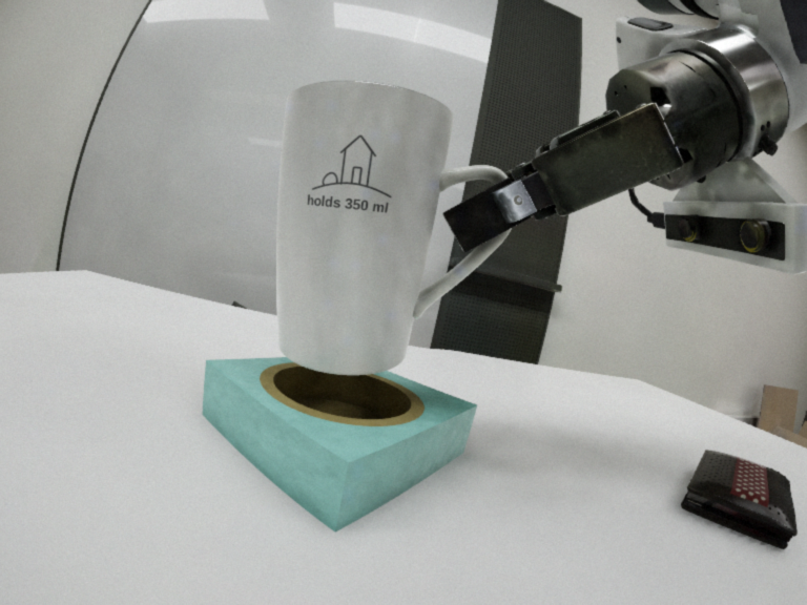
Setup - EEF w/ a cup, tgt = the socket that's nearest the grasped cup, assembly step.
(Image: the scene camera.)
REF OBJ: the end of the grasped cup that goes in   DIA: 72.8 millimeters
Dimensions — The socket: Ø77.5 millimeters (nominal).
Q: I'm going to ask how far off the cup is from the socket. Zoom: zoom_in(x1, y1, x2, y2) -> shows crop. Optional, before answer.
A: zoom_in(120, 20, 560, 460)
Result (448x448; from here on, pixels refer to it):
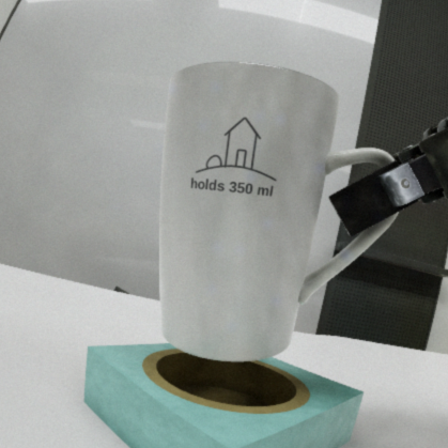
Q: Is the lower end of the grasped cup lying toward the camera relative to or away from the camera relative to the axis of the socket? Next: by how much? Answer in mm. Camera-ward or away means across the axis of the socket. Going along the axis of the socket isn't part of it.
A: Away, 2.7 mm
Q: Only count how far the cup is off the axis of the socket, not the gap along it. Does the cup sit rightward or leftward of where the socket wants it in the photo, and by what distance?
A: Leftward, 4.6 mm
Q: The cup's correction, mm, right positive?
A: 4.6 mm
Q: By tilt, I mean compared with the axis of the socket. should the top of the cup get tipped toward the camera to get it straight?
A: no
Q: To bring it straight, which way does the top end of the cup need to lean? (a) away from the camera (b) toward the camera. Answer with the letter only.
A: a
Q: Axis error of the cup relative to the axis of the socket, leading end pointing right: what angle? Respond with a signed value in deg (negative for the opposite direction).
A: 6
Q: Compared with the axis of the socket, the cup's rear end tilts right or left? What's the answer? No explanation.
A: Left
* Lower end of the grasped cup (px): [226, 333]
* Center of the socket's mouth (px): [226, 375]
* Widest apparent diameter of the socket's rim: 143 px
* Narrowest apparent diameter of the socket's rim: 47 px
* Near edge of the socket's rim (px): [222, 403]
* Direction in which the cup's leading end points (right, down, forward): [-0.13, 0.96, 0.24]
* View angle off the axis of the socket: 71°
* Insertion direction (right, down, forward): [-0.21, 0.98, 0.06]
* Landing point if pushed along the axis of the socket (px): [219, 372]
